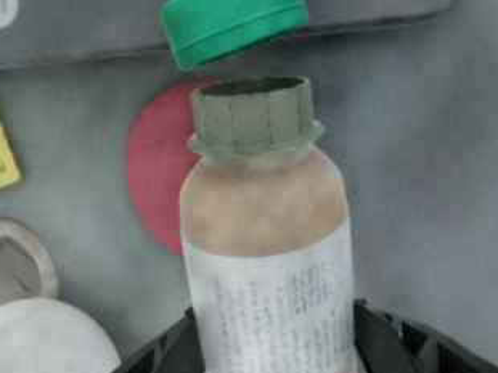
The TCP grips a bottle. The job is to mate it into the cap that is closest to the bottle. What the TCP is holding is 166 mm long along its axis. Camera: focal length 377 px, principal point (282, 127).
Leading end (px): (251, 85)
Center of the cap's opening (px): (246, 47)
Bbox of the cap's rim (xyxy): [191, 26, 299, 67]
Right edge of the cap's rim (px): (300, 26)
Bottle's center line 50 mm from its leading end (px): (268, 237)
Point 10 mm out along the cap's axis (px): (258, 78)
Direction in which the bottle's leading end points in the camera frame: [-0.09, -0.96, -0.26]
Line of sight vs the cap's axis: 88°
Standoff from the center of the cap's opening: 10.8 mm
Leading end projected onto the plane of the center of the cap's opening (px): (237, 50)
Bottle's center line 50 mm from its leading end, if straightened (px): (308, 232)
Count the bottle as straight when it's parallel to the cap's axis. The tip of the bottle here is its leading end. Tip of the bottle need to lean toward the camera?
No
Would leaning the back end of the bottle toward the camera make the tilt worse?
No
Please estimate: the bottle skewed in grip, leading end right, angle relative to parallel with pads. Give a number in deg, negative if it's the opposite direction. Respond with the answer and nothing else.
-1
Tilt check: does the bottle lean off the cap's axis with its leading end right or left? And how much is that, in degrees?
Right, 15°
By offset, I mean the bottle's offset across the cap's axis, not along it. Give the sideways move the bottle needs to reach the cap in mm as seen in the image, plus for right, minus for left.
+2.7 mm
